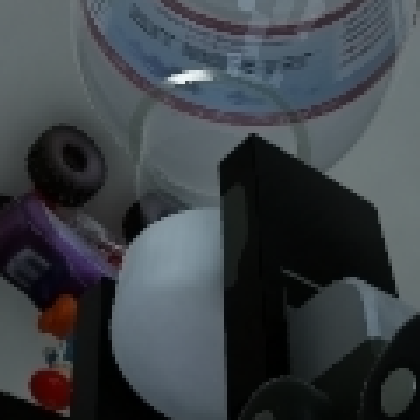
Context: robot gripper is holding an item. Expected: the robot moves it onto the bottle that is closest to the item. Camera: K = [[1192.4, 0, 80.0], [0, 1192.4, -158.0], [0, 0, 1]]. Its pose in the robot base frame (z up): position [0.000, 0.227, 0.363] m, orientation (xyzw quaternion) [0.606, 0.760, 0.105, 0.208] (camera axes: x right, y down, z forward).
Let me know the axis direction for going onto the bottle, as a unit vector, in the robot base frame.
[0.00, 0.00, -1.00]
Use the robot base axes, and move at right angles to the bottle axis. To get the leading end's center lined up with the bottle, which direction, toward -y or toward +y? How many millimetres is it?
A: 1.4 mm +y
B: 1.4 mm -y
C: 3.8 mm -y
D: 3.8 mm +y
C
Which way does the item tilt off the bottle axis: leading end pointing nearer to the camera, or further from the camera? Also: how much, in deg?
1° further
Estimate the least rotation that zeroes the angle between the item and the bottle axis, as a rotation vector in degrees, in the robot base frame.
[-1, 1, 0]
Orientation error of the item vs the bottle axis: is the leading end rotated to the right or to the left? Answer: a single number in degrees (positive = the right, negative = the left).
1
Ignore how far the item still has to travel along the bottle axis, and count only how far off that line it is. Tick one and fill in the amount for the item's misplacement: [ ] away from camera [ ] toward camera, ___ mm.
Away from camera, 2.8 mm
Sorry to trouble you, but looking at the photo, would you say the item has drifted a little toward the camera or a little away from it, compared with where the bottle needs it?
away
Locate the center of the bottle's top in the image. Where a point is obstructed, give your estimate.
(212, 193)
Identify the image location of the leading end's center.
(225, 290)
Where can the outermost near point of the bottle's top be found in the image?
(219, 130)
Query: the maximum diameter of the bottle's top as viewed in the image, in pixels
159
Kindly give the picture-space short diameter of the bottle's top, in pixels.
121
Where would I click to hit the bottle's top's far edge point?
(205, 252)
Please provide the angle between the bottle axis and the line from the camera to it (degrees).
41
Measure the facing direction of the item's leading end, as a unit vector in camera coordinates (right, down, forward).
[0.20, -0.39, 0.90]
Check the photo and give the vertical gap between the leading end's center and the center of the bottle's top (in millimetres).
15.2
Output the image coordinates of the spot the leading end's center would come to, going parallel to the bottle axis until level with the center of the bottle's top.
(234, 212)
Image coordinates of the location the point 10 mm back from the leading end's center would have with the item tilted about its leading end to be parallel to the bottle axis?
(219, 350)
